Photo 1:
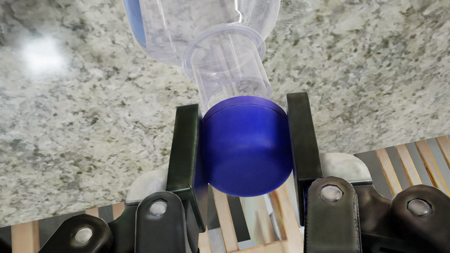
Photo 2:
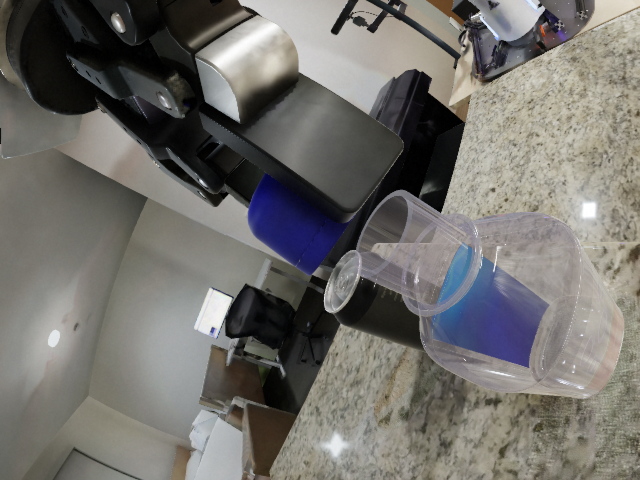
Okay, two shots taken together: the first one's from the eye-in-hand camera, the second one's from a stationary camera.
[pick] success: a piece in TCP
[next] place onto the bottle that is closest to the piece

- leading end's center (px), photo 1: (245, 128)
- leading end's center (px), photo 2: (344, 224)
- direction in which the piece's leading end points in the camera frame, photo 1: [-0.01, -0.72, 0.70]
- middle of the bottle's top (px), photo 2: (380, 232)
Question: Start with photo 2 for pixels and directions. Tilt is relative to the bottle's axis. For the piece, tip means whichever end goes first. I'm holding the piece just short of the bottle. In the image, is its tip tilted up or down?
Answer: Down
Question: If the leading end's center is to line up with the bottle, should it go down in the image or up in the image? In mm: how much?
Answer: up, 2.6 mm
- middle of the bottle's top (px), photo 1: (237, 100)
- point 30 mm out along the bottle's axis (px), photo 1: (260, 174)
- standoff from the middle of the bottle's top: 10.2 mm
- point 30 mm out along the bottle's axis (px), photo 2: (276, 178)
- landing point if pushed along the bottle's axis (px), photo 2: (377, 241)
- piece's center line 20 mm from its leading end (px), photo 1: (247, 174)
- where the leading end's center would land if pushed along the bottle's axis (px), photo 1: (237, 105)
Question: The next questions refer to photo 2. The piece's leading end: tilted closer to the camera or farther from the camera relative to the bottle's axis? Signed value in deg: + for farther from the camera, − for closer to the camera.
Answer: -15
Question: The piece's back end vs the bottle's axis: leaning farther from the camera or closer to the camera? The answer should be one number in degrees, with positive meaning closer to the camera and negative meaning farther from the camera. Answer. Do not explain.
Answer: -15
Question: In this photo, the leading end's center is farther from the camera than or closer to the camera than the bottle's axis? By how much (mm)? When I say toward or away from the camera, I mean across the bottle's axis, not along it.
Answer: closer, 0.8 mm
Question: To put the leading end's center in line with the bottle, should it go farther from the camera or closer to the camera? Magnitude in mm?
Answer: farther, 0.8 mm
